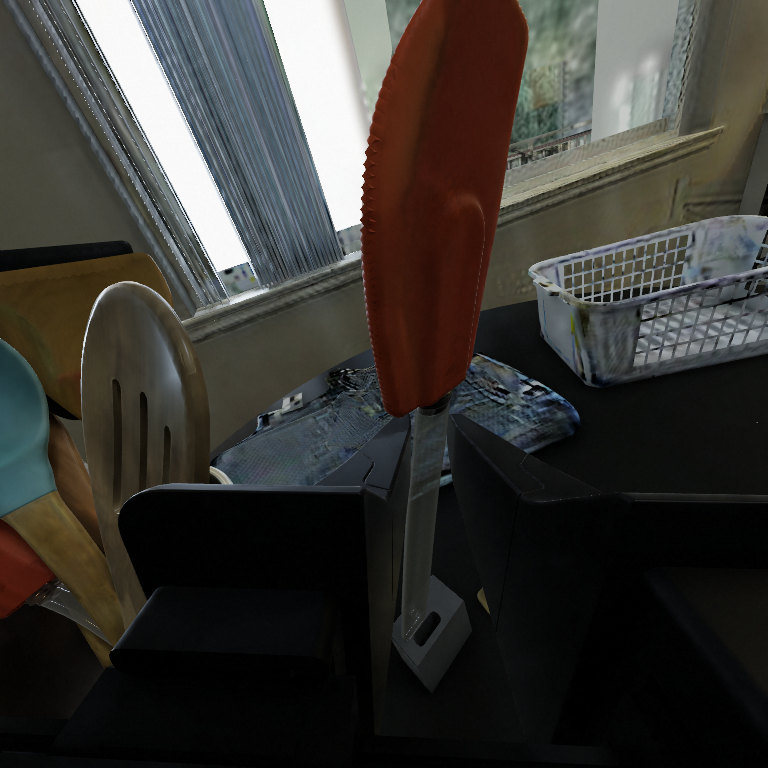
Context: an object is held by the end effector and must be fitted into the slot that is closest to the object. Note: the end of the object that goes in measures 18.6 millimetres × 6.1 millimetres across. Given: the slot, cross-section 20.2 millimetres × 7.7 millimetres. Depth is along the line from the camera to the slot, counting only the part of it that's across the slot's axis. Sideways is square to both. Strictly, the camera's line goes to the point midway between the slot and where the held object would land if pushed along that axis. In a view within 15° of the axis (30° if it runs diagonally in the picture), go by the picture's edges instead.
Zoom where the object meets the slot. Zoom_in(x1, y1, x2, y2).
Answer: zoom_in(340, 550, 450, 660)
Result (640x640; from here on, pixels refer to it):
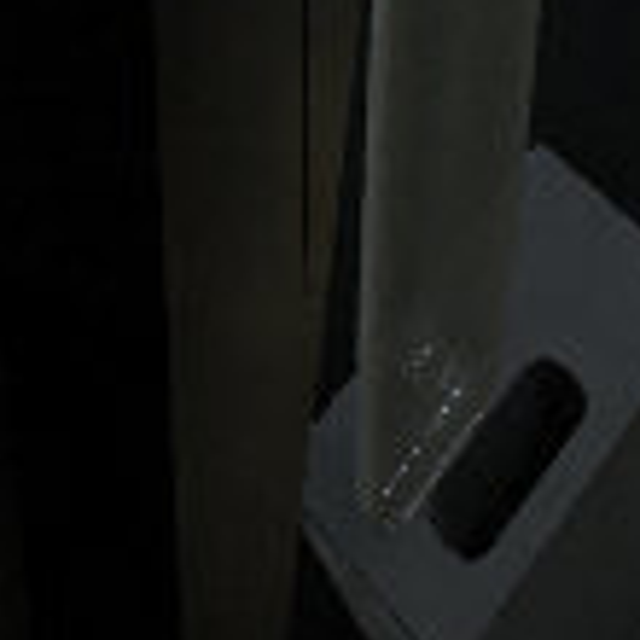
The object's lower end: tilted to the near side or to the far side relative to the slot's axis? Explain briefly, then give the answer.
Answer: Lower end at (427, 451)
50 mm back along its center line: (446, 216)
If it were straight, that would be at (308, 202)
The difference has a component of 74.2 px to the near side
At about 11.53 px/mm, that's 74.2 / 11.53 = 6.4 mm
Its top leans asin(6.4 / 50) = 7° that way, so its lower end points to the far side
Answer: far side
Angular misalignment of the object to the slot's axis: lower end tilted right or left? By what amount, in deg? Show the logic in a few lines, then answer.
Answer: Lower end at (427, 451)
50 mm back along its center line: (446, 216)
If it were straight, that would be at (308, 202)
The difference has a component of 120.3 px right
At about 11.68 px/mm, that's 120.3 / 11.68 = 10.3 mm
Its top leans asin(10.3 / 50) = 12° that way, so its lower end points left
Answer: left, 12 degrees
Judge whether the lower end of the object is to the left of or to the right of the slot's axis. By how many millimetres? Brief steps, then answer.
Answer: Lower end at (427, 451), slot at (508, 455)
Gap along the axis ≈ 3.5 mm
Pushed straight in, it lands at (434, 466)
Its miss has a component of 72.6 px left
Scale that way ≈ 10.05 px/mm
Offset = 72.6 / 10.05 = 7.2 mm
Answer: left, 7.2 mm
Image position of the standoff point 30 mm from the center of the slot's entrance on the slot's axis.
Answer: (448, 315)
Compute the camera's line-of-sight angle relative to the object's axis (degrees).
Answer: 19 degrees
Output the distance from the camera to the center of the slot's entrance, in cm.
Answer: 24.4 cm
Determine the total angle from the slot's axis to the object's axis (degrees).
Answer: 14 degrees
